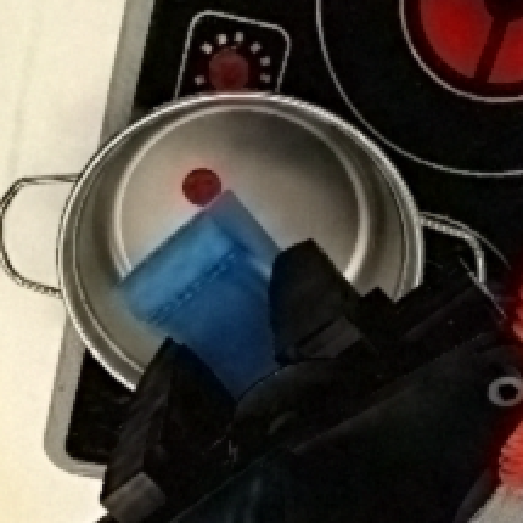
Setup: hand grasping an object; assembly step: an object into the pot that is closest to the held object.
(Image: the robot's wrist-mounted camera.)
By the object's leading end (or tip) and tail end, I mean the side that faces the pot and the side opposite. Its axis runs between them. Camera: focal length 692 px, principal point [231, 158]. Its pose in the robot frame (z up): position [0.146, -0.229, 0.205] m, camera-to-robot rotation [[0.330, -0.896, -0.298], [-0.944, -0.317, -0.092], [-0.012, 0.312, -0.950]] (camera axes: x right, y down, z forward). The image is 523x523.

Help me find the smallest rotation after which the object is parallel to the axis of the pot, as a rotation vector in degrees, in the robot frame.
[12, -7, 0]
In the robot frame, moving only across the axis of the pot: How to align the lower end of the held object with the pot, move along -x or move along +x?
+x
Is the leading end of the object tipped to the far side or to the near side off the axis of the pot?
far side
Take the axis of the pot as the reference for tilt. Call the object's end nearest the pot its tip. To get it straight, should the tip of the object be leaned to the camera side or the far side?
Lean it 11° to the camera side.
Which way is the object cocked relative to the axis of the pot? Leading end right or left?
right
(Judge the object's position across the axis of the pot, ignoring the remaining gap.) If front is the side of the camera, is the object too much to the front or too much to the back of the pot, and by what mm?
Too much to the back, 6 mm.
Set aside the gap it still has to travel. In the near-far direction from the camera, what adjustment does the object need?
Move it nearer the camera.
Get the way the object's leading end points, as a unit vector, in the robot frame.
[-0.11, -0.20, -0.97]
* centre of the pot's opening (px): [240, 270]
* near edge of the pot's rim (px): [233, 98]
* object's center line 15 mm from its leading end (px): [256, 336]
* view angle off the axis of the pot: 27 degrees
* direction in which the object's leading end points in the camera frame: [0.16, -0.14, 0.98]
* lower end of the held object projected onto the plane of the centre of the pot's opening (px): [262, 289]
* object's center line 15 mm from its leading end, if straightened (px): [266, 346]
